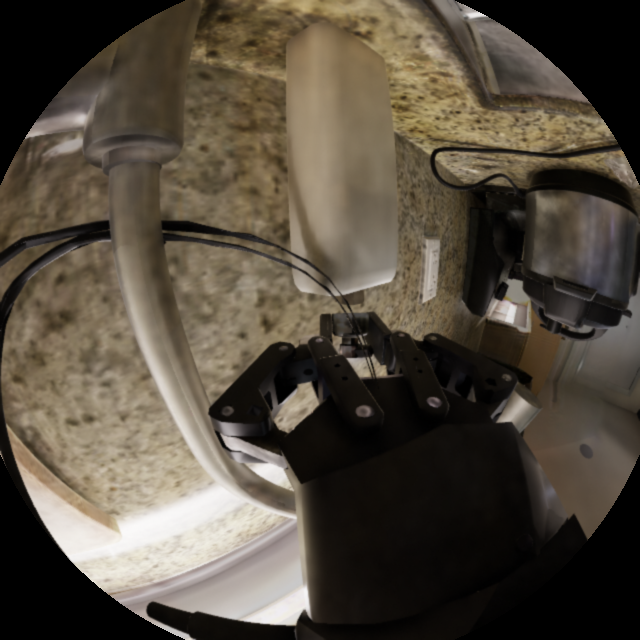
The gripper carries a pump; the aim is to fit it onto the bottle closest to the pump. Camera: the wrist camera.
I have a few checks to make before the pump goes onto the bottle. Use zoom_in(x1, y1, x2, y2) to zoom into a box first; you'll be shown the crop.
zoom_in(290, 270, 400, 380)
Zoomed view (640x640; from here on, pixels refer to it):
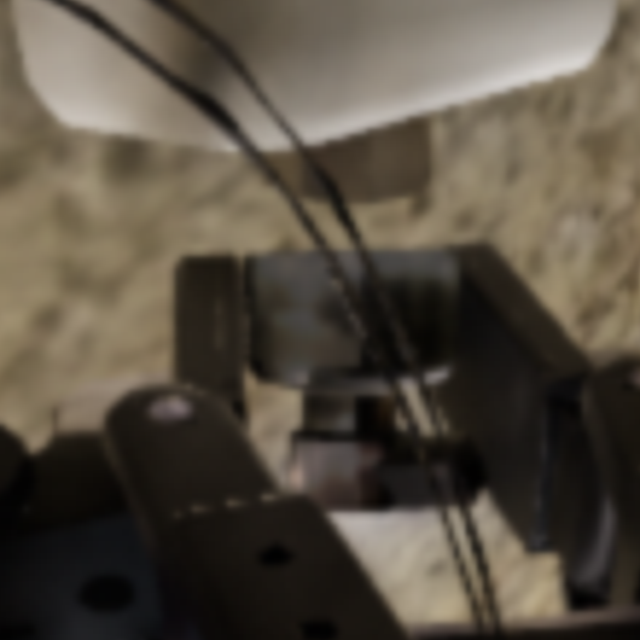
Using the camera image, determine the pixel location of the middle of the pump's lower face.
[350, 245]
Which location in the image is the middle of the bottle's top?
[348, 177]
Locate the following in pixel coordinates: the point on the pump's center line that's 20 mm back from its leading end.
[348, 415]
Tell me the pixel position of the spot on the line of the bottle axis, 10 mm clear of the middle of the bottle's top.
[347, 259]
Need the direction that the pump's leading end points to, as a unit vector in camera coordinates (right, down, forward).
[0.00, -1.00, -0.06]
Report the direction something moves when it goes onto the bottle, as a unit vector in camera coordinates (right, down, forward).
[-0.03, -0.93, -0.37]
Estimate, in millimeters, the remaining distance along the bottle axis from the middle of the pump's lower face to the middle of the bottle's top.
8.2 mm
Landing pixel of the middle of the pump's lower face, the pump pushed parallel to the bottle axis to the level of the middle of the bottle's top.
[351, 178]
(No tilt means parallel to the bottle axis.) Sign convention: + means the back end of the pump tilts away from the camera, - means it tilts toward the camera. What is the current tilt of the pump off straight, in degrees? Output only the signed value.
-18
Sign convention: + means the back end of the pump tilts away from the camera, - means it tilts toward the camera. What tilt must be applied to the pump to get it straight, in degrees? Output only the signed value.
+18
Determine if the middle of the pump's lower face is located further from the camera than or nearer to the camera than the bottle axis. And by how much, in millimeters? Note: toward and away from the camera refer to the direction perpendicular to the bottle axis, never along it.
Hard to tell from this view: probably between 6.0 mm nearer and 4.0 mm further. I'd look again from closer, or from another side.
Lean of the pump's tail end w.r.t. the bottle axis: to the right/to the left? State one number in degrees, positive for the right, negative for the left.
+1
